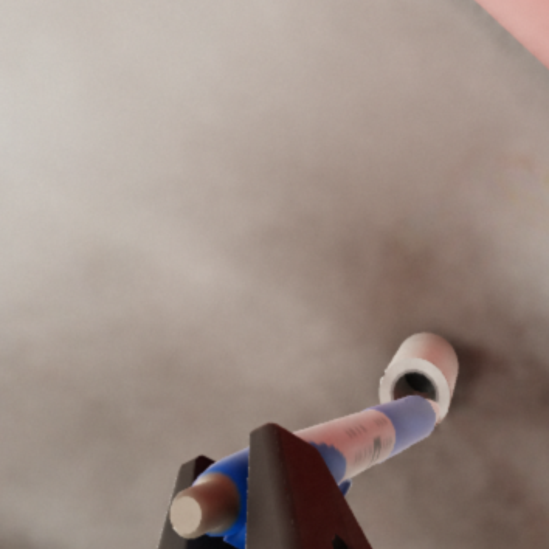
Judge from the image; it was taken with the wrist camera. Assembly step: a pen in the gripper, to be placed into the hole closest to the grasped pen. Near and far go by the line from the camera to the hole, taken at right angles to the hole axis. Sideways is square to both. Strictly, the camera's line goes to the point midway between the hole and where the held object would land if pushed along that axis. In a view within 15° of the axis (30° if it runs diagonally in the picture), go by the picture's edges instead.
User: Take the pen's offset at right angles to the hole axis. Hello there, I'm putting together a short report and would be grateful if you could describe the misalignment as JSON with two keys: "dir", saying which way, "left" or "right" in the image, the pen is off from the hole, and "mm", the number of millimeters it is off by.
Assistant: {"dir": "right", "mm": 6}

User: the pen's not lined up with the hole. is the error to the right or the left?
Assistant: to the right

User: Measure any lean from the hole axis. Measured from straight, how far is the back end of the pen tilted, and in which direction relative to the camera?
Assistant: 7°, toward the camera

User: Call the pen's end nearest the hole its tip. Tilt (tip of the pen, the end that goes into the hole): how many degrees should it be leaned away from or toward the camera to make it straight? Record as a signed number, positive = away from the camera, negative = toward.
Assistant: -7°

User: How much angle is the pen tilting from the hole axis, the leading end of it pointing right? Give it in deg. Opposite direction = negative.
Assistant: 10
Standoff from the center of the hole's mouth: 0.026 m
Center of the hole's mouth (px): [414, 394]
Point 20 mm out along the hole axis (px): [406, 413]

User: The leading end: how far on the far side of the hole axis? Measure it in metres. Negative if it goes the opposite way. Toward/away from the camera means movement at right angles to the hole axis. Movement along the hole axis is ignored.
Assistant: -0.005

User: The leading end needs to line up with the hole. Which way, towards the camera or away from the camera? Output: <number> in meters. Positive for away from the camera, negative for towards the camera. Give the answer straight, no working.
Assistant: 0.005
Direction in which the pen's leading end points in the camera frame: [0.29, 0.29, 0.91]
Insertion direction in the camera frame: [0.18, 0.12, 0.97]
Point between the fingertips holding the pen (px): [249, 453]
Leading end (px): [432, 410]
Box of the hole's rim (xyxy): [393, 372, 435, 416]
